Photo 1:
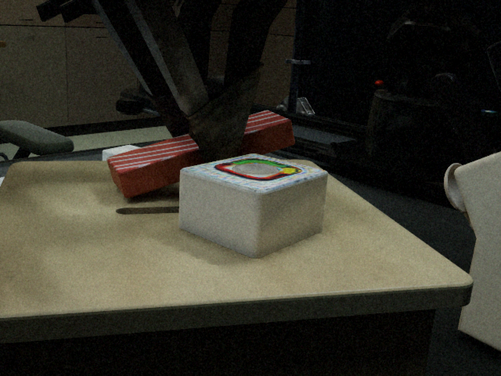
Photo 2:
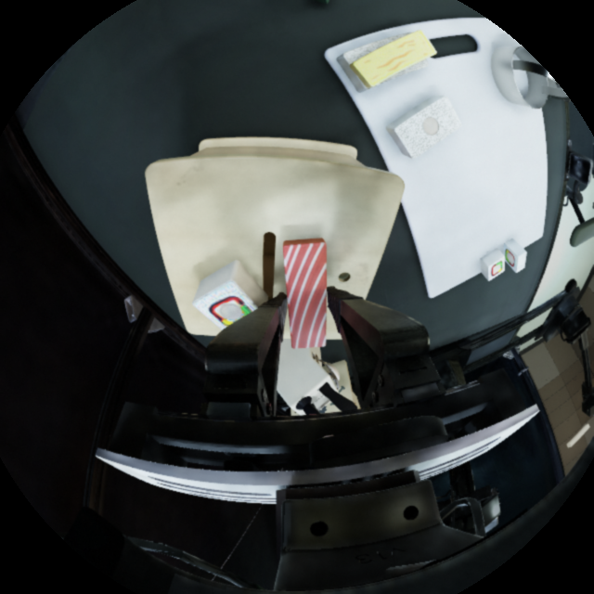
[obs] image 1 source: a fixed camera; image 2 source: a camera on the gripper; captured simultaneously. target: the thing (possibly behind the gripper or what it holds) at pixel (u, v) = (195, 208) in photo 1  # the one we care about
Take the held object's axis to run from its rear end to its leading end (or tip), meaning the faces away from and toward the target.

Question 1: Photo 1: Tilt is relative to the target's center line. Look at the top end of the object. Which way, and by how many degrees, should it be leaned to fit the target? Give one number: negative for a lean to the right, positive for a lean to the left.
-14°
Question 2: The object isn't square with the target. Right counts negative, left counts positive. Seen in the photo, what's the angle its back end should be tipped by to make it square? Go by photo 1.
-14°
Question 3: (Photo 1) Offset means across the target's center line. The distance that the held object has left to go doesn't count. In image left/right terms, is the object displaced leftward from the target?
No
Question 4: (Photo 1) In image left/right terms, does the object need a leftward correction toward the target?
Yes
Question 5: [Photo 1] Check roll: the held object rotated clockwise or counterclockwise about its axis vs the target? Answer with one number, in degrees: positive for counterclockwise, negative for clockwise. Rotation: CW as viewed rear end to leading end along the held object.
9
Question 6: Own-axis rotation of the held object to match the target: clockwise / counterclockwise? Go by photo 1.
Clockwise
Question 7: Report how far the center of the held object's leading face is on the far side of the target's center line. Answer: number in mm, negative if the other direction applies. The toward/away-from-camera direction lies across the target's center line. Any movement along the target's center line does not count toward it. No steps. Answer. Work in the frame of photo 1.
25.7
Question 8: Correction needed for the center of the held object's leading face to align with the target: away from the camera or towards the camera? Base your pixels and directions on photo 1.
Towards
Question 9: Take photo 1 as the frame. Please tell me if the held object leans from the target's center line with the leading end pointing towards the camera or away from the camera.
Away
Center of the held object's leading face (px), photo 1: [205, 163]
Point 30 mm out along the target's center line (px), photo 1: [198, 131]
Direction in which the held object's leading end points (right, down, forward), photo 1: [0.18, 0.91, 0.39]
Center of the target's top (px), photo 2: [269, 272]
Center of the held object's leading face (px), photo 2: [306, 294]
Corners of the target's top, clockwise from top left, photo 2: [142, 164], [409, 178], [348, 340], [187, 334]
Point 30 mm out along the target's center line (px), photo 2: [267, 304]
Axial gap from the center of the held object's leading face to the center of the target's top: 11.3 mm
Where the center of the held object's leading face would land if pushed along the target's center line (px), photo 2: [304, 282]
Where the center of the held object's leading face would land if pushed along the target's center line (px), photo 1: [204, 188]
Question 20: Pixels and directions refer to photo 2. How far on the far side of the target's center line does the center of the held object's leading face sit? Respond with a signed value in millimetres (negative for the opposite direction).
10.2
